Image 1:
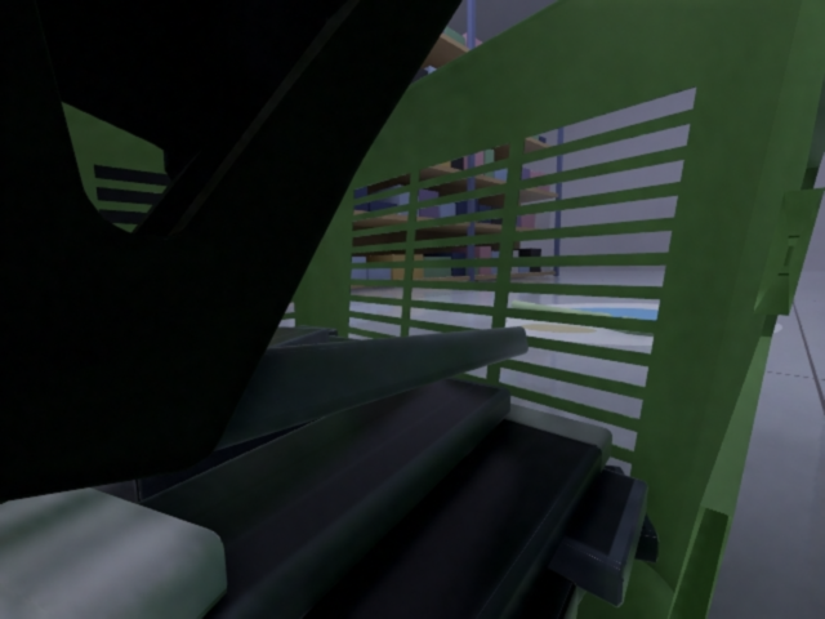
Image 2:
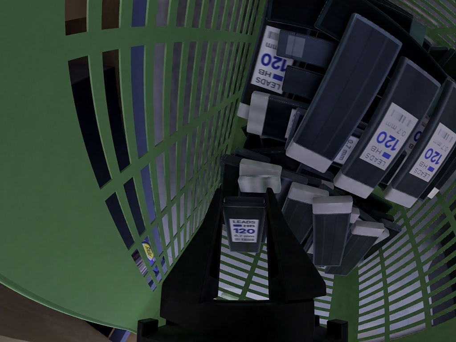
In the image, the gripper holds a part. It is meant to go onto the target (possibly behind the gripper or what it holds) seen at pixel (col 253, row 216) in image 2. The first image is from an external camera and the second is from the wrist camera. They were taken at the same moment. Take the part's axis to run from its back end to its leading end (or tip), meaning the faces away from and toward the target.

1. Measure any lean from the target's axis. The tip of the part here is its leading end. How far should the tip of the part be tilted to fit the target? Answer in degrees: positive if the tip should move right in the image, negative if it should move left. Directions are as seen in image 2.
+14.2°

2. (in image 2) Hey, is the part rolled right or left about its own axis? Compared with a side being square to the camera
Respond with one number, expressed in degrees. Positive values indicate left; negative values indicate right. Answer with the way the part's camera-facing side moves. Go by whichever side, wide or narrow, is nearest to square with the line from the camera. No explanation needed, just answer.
1.8

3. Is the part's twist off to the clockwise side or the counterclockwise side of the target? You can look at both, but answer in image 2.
counterclockwise

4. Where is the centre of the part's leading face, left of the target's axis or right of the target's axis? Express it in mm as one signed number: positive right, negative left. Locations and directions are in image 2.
-5.0

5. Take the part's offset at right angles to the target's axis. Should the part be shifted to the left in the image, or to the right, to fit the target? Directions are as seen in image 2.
It should be shifted to the right.

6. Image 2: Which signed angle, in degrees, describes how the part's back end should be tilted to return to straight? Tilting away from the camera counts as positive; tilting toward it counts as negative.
-5.3°

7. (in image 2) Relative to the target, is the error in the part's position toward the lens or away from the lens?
Away from the lens

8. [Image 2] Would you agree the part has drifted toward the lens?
No

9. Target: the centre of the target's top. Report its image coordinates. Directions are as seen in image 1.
[365, 435]

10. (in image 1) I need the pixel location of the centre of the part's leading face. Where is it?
[388, 382]

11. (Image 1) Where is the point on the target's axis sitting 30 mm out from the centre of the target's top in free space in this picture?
[359, 294]

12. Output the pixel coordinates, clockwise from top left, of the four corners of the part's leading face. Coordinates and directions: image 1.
[51, 450], [435, 363], [529, 353], [163, 472]

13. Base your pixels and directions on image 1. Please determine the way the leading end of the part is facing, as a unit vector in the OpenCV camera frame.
[0.14, 0.98, -0.11]

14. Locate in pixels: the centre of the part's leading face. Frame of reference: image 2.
[244, 226]

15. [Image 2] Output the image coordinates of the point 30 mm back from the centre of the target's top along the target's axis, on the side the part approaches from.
[244, 242]

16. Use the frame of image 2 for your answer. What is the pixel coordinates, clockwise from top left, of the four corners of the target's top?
[238, 176], [278, 185], [264, 244], [236, 237]

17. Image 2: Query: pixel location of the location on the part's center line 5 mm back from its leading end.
[244, 230]

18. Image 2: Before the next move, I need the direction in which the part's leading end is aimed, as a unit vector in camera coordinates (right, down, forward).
[0.09, -0.72, 0.69]

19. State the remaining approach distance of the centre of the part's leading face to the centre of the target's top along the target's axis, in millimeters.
12.0 mm

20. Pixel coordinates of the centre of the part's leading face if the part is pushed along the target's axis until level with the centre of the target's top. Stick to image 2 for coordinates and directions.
[248, 216]

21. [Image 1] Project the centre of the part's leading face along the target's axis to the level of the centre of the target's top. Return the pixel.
[389, 438]

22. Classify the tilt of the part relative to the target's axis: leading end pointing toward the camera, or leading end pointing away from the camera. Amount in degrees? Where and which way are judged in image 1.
toward, 14.2°

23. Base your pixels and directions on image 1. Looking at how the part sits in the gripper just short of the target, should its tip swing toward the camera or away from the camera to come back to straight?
Its tip should swing 14.2° away from the camera.

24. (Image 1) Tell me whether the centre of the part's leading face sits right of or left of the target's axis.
right
